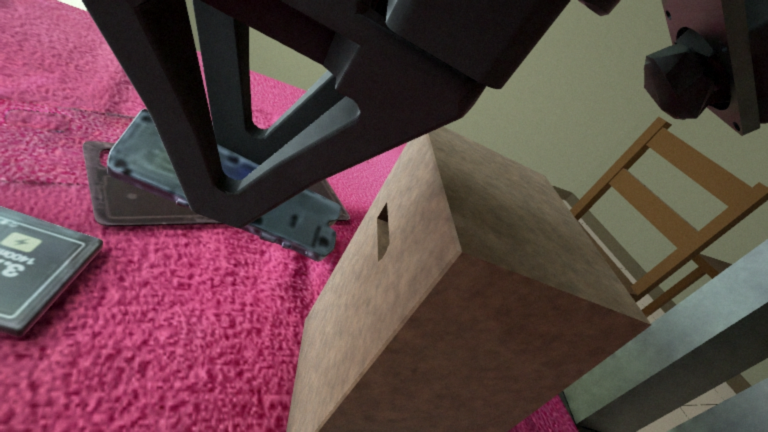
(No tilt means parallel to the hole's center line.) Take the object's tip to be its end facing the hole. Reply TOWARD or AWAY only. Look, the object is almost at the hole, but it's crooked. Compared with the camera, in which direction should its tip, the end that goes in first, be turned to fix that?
TOWARD

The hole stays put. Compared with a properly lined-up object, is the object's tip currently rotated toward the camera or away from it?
The tip is rotated 4° away from the camera.

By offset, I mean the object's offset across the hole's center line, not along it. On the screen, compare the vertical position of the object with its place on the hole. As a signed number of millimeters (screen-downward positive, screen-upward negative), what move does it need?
-7 mm

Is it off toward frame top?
No

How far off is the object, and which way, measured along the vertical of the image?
7 mm toward the bottom

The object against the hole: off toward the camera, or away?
toward the camera

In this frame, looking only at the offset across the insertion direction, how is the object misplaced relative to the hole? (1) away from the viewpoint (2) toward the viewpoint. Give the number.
2

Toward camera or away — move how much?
9 mm away from the camera.

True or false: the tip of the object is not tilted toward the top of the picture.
True

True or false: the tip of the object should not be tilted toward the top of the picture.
False
